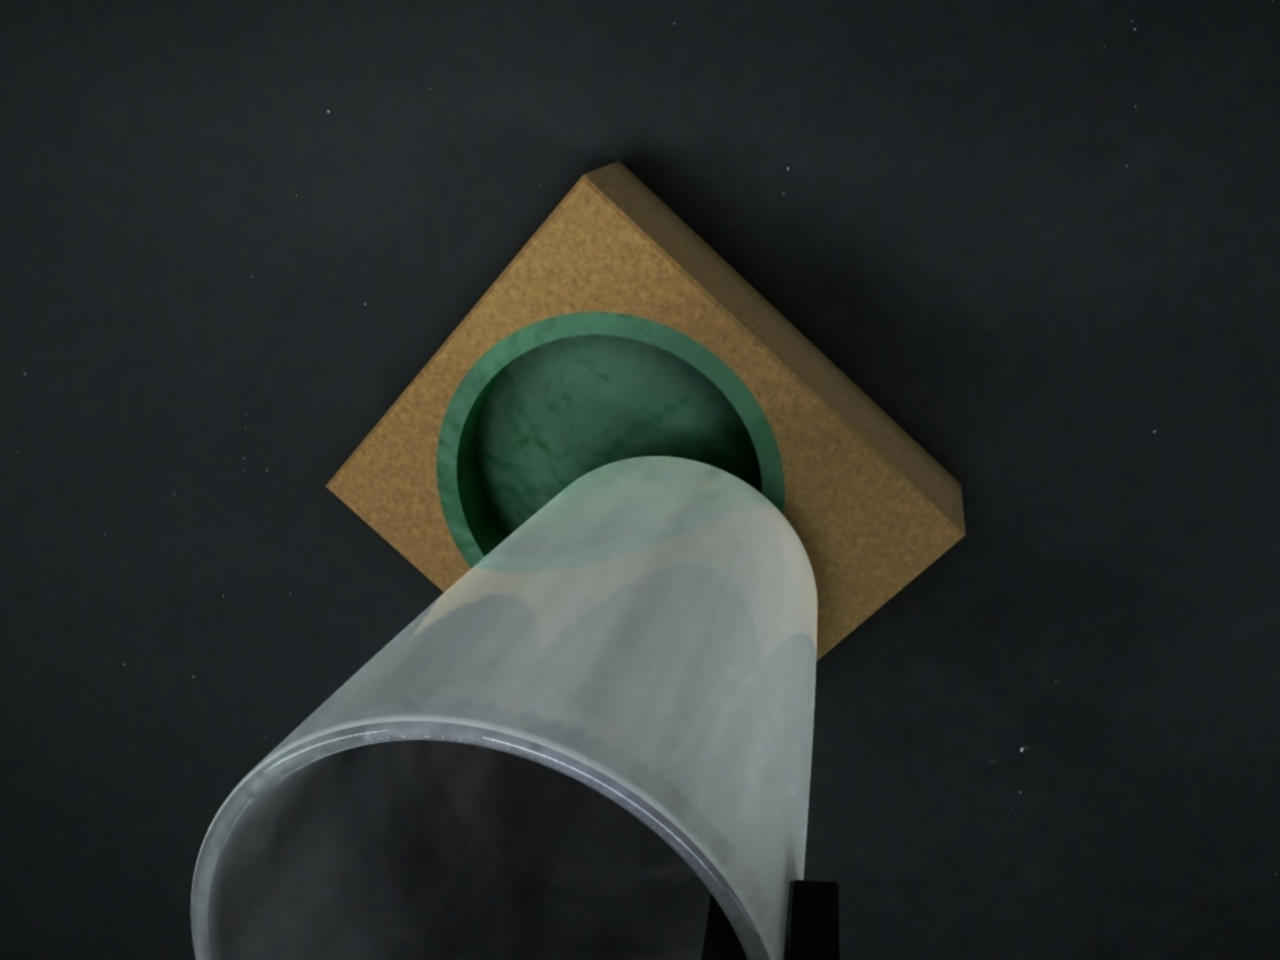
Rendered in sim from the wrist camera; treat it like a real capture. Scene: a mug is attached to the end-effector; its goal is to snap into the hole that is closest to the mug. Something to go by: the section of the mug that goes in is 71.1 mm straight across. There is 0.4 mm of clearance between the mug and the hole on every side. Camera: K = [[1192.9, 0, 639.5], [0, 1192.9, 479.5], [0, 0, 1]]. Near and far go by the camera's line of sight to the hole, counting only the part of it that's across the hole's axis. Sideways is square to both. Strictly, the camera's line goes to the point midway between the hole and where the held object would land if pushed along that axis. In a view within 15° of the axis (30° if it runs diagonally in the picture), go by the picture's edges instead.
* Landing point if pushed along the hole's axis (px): (669, 590)
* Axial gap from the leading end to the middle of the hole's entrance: 2.6 mm

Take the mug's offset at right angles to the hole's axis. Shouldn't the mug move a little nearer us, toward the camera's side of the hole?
Yes

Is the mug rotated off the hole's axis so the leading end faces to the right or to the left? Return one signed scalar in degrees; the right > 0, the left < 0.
1
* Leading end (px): (667, 595)
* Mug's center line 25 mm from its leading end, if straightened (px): (645, 645)
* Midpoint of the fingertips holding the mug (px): (779, 937)
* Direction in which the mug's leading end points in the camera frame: [0.22, -0.33, 0.92]
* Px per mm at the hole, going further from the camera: 4.0
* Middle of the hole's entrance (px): (605, 488)
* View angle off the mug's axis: 28°
